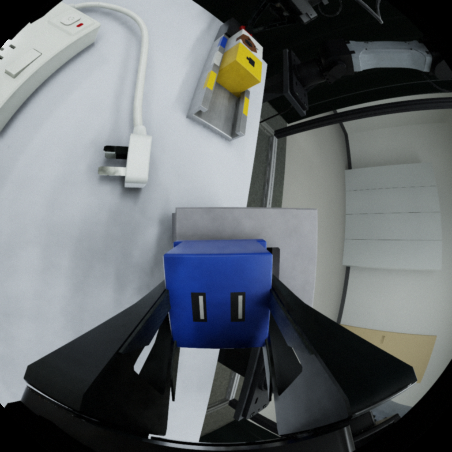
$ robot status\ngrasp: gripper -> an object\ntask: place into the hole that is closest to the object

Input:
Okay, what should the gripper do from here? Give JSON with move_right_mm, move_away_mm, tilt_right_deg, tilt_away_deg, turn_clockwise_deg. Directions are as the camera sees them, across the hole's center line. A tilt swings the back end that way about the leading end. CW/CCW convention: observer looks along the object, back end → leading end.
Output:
{"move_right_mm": 9.6, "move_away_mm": 7.5, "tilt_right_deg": 1, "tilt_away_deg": -3, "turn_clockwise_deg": 1}
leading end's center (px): [220, 275]
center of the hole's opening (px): [236, 284]
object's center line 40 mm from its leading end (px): [218, 303]
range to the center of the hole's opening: 12.9 cm
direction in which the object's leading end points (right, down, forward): [-0.01, -0.06, 1.00]
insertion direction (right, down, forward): [-0.01, 0.00, 1.00]
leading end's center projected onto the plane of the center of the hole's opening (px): [220, 274]
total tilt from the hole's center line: 3.5°
